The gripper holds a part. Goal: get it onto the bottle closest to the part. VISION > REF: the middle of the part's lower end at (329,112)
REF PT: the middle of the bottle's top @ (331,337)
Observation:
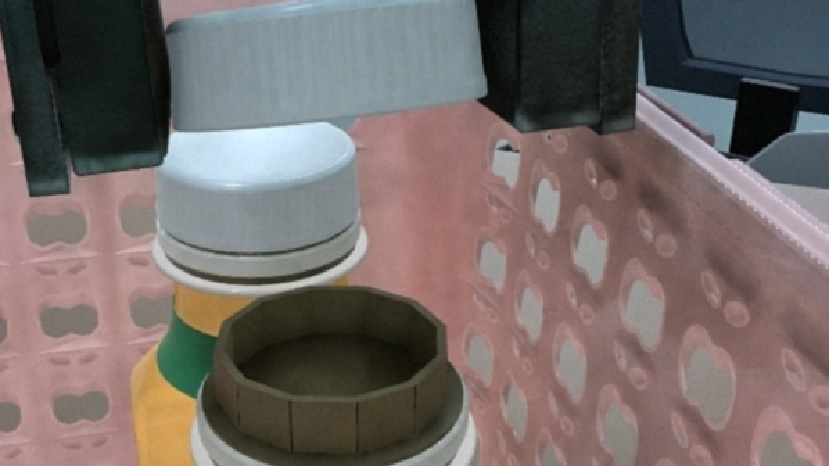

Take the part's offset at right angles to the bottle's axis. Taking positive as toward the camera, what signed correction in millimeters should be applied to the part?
-3 mm
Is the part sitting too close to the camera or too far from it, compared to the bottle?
Too close
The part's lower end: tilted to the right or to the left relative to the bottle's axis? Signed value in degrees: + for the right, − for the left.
6
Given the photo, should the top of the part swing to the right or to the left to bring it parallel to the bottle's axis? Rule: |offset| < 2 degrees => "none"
Right
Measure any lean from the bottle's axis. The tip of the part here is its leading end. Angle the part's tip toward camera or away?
away
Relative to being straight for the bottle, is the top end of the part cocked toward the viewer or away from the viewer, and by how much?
Away from the viewer, 17°
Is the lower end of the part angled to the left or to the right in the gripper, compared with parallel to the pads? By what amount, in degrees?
Right, 1 degree
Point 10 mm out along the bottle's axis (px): (330,274)
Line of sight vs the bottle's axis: 59 degrees
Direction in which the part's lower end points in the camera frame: [0.11, 0.97, 0.21]
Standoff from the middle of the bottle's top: 34 mm
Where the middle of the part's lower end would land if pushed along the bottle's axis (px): (333,349)
